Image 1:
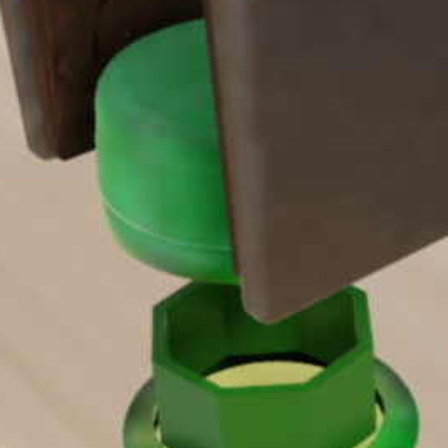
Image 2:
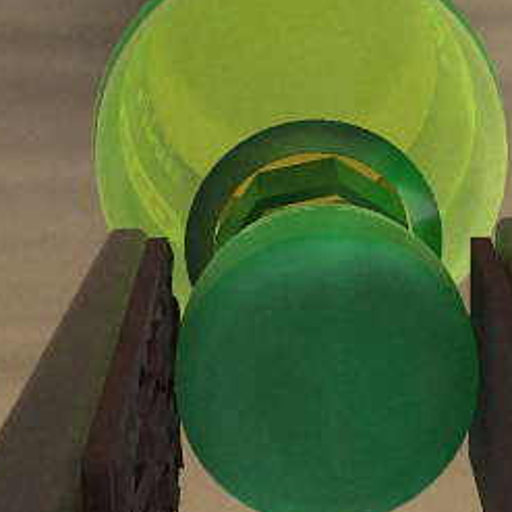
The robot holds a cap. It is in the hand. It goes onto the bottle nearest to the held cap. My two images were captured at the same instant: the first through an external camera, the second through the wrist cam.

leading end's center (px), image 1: [246, 207]
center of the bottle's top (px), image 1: [260, 325]
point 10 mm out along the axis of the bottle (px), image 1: [253, 247]
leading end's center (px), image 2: [324, 337]
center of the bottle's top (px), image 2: [318, 284]
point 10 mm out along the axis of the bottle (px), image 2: [322, 316]
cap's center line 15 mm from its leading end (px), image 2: [329, 387]
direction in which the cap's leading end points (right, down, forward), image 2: [-0.09, -0.15, 0.99]
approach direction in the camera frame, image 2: [-0.10, -0.22, 0.97]
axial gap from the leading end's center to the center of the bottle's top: 15 mm
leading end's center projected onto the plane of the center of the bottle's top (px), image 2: [318, 287]
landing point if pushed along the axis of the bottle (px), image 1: [256, 326]

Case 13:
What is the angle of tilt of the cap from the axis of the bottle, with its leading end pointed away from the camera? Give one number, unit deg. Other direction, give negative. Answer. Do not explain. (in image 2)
4

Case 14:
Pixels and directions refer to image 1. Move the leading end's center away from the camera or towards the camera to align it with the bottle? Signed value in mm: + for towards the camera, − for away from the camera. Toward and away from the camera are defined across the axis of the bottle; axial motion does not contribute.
0

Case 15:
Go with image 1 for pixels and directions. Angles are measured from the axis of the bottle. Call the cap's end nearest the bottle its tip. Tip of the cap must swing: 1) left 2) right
2

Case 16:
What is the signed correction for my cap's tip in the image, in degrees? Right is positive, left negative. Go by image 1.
3°
